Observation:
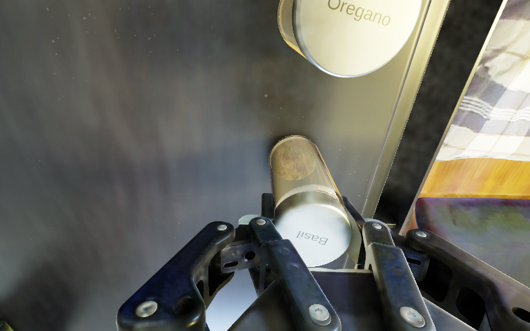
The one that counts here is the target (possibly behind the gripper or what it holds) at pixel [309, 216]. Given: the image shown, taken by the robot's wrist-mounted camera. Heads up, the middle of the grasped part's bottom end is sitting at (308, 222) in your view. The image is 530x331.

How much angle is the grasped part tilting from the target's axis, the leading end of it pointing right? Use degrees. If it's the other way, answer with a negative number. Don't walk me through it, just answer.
1

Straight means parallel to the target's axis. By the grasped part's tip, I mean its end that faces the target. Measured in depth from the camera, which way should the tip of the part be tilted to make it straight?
Toward the camera

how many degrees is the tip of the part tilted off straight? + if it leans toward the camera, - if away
-6°
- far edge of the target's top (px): (316, 240)
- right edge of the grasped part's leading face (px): (345, 213)
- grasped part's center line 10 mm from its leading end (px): (311, 233)
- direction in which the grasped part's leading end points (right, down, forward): [0.00, -0.42, 0.91]
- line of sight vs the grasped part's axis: 39 deg
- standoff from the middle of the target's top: 0.004 m
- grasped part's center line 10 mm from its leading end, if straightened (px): (311, 234)
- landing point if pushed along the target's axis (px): (307, 217)
